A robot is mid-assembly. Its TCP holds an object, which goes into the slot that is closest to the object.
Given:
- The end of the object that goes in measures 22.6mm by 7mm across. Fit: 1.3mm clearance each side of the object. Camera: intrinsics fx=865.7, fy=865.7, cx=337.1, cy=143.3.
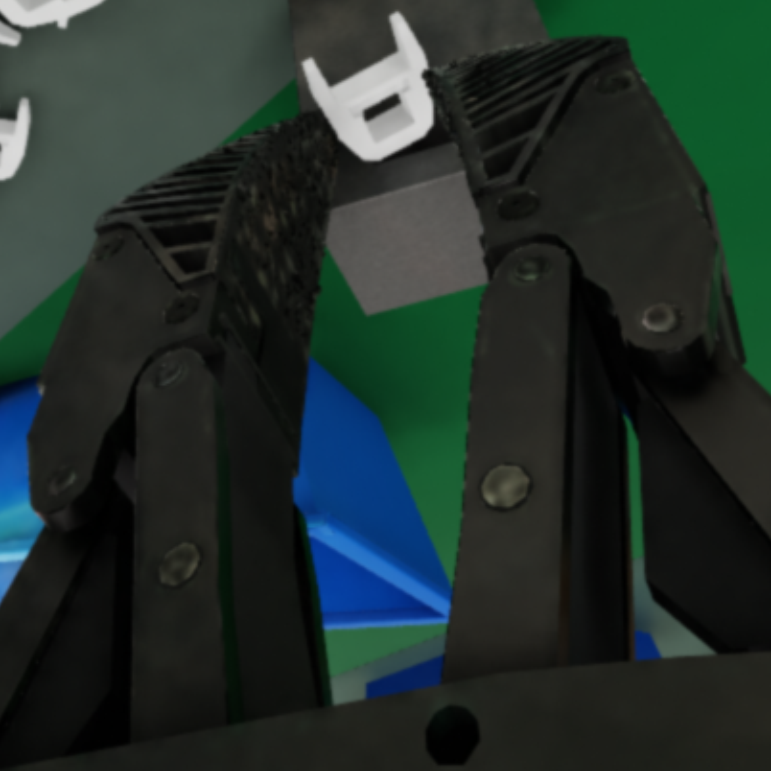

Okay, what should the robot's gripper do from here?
Swing the object's tail end 4° away from the viewer, pivoting on its leading end. Roll it 15° clockwise, as seen from its tail end. Shift the object 5.1 mm to the right. Then guide it straight in.
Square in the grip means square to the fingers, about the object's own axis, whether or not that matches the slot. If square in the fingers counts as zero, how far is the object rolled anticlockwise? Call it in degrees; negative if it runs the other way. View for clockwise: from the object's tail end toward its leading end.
15
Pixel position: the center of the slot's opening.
[419, 134]
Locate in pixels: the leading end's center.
[395, 139]
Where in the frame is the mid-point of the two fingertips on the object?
[374, 87]
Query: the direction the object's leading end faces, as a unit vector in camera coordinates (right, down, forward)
[0.30, 0.59, 0.75]
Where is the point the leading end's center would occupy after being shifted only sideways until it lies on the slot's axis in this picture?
[417, 130]
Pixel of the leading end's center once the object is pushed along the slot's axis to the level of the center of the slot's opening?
[397, 143]
